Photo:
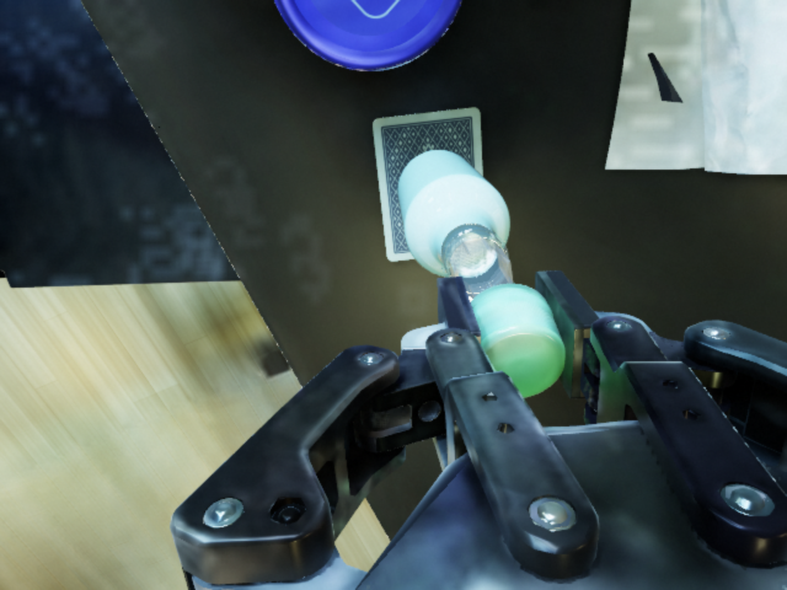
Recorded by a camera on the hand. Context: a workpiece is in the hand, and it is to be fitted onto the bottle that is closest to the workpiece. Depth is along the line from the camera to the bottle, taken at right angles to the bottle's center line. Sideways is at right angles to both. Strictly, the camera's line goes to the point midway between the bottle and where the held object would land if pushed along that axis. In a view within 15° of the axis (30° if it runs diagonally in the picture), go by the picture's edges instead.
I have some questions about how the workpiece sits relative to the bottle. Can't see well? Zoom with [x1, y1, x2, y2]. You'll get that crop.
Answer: [420, 200, 610, 390]
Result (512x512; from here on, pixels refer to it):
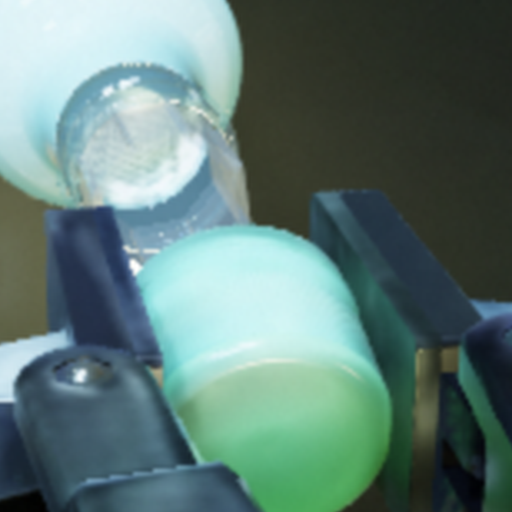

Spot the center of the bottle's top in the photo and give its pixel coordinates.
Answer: x=171, y=209

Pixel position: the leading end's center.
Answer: x=229, y=325

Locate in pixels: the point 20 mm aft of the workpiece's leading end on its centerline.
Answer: x=268, y=445

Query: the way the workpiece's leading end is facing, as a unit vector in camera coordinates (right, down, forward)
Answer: [-0.01, -0.53, 0.85]

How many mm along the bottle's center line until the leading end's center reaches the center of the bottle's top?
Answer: 32.4 mm

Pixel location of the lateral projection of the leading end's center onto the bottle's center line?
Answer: x=225, y=312

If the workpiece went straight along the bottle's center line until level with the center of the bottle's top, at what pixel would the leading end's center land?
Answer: x=174, y=221

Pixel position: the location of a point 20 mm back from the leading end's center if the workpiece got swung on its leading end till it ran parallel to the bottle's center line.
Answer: x=275, y=412

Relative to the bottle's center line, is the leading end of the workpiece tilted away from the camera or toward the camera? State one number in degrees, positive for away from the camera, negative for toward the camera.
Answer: -9

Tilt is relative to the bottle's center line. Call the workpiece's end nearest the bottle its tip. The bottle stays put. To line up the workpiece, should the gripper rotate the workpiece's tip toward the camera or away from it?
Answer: Rotate the tip 9° away from the camera.

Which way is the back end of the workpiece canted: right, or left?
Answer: It's canted left.

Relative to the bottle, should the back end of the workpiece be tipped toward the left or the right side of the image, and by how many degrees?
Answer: Toward the right side, 6 degrees

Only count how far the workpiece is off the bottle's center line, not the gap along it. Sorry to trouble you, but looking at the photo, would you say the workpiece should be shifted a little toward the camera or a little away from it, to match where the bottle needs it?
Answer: toward
